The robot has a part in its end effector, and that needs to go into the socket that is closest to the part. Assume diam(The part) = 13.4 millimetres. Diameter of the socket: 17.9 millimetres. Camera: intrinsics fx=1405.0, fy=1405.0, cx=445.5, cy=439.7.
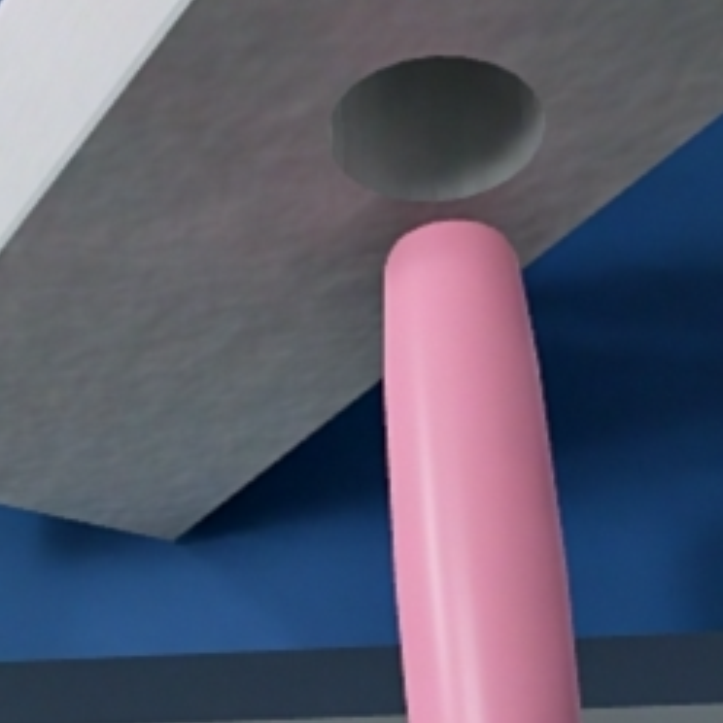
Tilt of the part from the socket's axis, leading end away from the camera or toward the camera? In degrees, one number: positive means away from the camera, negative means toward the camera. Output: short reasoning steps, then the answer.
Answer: Leading end at [450, 253]
30 mm back along its center line: [481, 575]
If it were straight, that would be at [478, 566]
The difference has a component of 9.5 px away from the camera
At about 4.91 px/mm, that's 9.5 / 4.91 = 1.9 mm
Its back end leans asin(1.9 / 30) = 4° that way, so its leading end points toward the camera
=> -4

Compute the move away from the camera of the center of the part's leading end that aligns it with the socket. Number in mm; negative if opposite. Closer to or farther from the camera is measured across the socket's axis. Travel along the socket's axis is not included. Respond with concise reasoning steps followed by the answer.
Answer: Leading end at [450, 253], socket at [436, 133]
Gap along the axis ≈ 4.1 mm
Pushed straight in, it lands at [446, 216]
Its miss has a component of 83.6 px away from the camera
Scale that way ≈ 7.38 px/mm
Offset = 83.6 / 7.38 = 11.3 mm
=> -11.3
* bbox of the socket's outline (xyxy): [326, 55, 545, 201]
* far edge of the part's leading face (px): [453, 287]
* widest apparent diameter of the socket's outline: 219 px
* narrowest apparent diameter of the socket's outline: 145 px
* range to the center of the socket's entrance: 11.9 cm
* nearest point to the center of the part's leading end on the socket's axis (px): [439, 172]
